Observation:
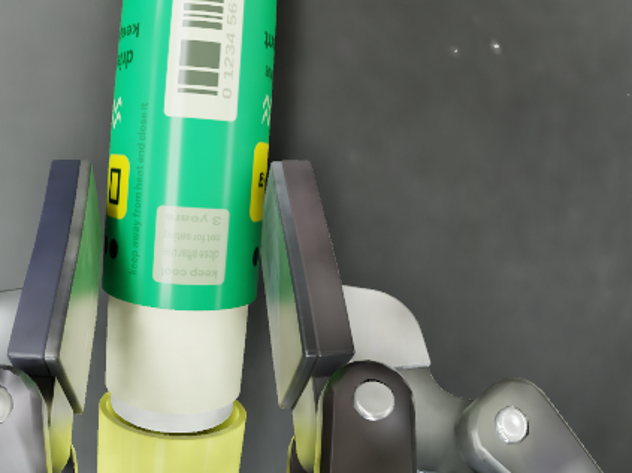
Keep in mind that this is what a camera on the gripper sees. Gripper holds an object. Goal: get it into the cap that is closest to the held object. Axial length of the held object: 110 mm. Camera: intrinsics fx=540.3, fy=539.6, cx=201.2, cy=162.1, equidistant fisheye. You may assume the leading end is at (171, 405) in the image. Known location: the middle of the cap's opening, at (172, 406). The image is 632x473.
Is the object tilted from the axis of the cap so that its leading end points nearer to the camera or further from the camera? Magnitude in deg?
Further, 2 deg

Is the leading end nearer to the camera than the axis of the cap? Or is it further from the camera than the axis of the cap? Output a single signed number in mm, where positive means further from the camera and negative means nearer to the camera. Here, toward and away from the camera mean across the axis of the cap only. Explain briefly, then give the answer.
Leading end at (171, 405), cap at (172, 406)
Gap along the axis ≈ 1.3 mm
Pushed straight in, it lands at (171, 411)
Its miss has a component of 4.8 px nearer to the camera
Scale that way ≈ 1.91 px/mm
Offset = 4.8 / 1.91 = 2.5 mm
=> -2.5

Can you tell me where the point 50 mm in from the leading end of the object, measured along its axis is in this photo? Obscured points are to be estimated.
(188, 160)

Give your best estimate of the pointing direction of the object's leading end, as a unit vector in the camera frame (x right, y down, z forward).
[-0.07, 1.00, 0.00]

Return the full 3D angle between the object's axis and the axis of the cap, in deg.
2 deg
